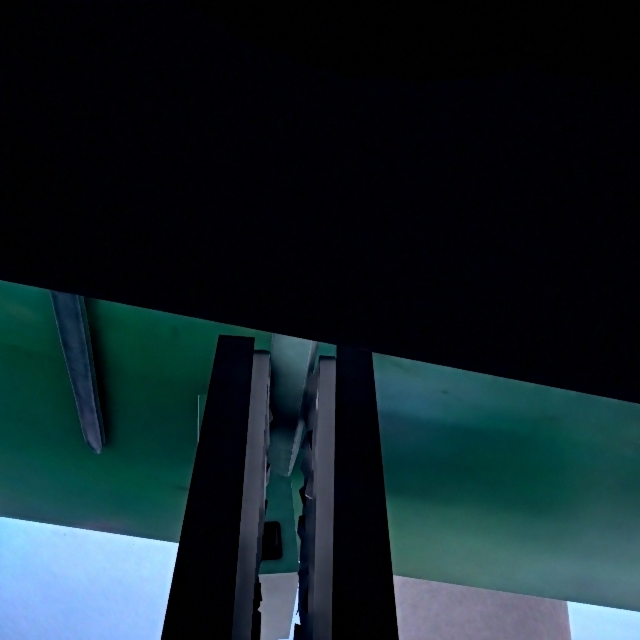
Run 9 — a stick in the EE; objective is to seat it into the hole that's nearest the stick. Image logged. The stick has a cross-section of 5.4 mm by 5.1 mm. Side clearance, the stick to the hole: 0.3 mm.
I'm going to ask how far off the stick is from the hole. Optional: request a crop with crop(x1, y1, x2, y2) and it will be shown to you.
crop(120, 280, 440, 600)
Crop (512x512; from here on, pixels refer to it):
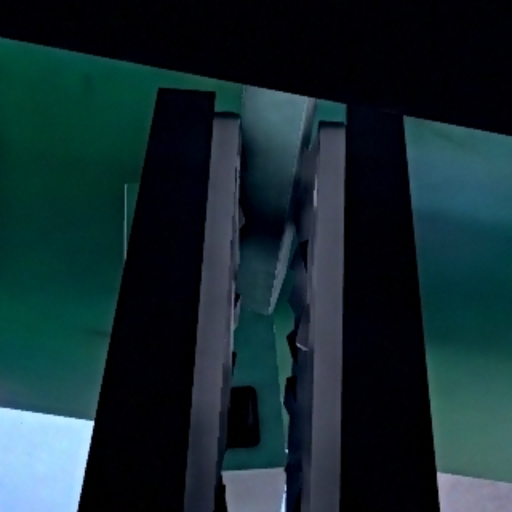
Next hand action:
Swing the stick's rear end 4° away from the viewer, pivoting on its leading end. Turn it 21° anticlockwise, as seen from its rear end. Shift the stick 1.6 mm to the left and 0.6 mm away from the viewer. Then push it straight in.
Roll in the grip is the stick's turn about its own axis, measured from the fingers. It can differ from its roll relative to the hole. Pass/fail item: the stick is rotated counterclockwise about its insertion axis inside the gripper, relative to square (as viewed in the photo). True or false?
False
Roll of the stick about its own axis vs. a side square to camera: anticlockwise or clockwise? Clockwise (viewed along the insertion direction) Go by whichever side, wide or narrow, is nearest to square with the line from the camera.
Clockwise
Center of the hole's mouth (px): (227, 417)
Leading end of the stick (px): (253, 286)
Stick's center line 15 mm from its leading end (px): (266, 200)
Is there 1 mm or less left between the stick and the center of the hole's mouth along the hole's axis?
No
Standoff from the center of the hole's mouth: 27.7 mm
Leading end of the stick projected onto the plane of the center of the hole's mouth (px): (240, 423)
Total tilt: 4°
